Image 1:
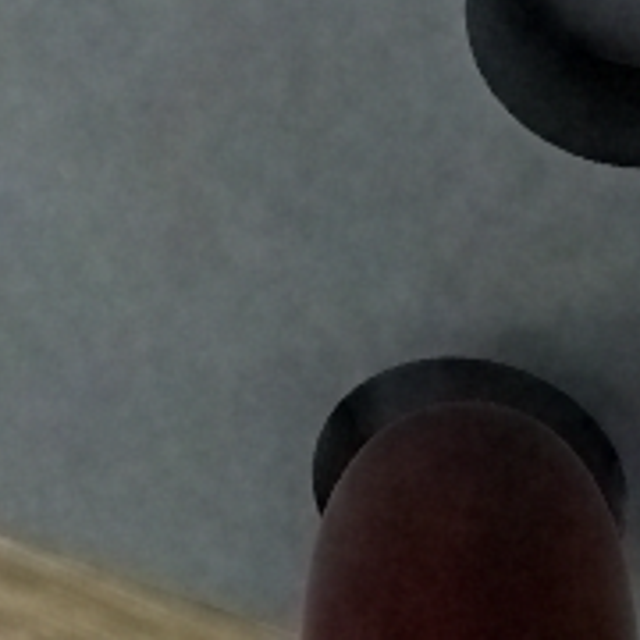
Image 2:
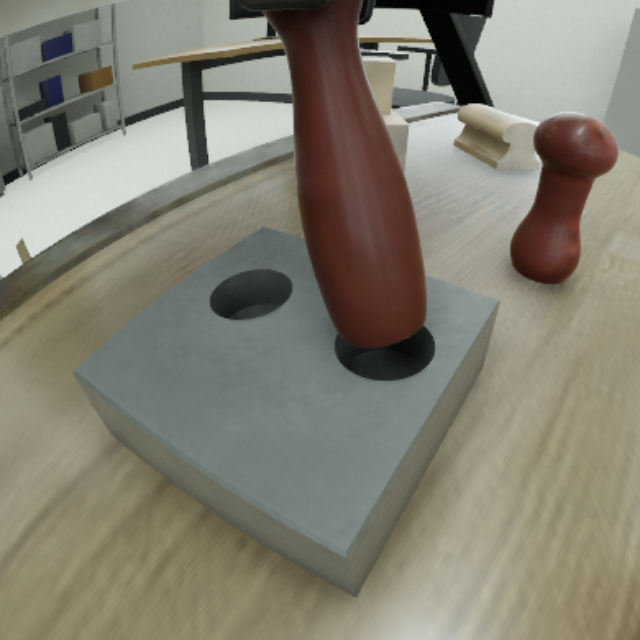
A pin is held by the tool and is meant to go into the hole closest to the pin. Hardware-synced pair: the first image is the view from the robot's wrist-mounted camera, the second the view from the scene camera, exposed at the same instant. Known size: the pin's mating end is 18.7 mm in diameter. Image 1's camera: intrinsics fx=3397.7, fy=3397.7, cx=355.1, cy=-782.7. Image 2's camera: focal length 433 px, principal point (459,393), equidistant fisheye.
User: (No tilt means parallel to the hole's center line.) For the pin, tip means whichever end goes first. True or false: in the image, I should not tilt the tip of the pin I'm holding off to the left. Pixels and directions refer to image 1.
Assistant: True

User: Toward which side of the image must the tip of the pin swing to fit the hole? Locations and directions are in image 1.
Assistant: Right

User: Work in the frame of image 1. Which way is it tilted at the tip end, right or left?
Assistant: left

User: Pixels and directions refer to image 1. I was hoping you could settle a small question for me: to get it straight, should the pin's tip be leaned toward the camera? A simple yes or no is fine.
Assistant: Yes
